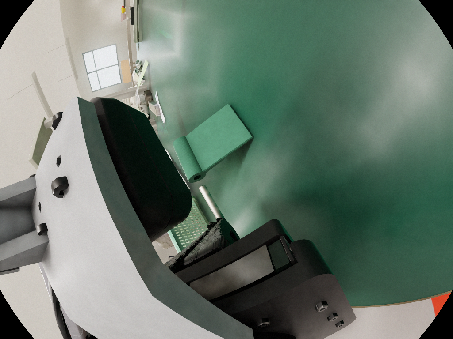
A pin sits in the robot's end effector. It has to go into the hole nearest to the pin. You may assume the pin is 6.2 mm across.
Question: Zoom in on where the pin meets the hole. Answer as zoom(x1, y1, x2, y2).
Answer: zoom(150, 150, 250, 250)
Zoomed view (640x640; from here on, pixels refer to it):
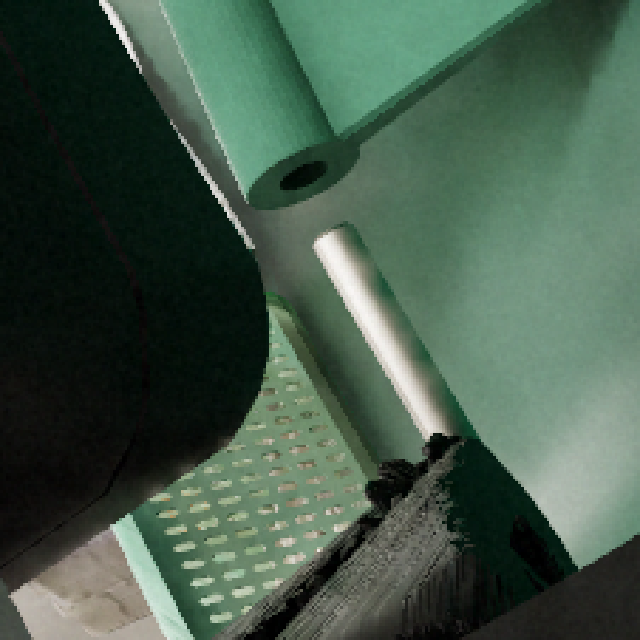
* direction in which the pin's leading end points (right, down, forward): [-0.51, -0.84, 0.16]
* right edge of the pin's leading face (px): [351, 219]
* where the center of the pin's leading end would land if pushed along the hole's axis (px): [311, 191]
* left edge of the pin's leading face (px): [310, 242]
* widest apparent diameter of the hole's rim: 53 px
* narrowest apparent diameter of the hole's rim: 20 px
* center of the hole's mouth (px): [303, 176]

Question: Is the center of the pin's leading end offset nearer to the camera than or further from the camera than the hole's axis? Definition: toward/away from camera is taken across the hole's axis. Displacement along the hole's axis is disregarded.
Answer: further

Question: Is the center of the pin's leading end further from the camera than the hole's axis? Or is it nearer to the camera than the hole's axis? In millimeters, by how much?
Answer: 6.1 mm further

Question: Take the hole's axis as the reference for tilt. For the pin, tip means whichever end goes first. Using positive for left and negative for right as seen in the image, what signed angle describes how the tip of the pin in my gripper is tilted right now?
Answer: 4°

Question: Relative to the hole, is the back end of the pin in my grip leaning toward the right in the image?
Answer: Yes
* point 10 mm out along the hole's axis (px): [335, 241]
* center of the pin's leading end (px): [330, 231]

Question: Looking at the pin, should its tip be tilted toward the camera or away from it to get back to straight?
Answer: away

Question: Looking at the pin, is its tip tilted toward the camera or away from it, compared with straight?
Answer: toward
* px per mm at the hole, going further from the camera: 3.0
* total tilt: 11°
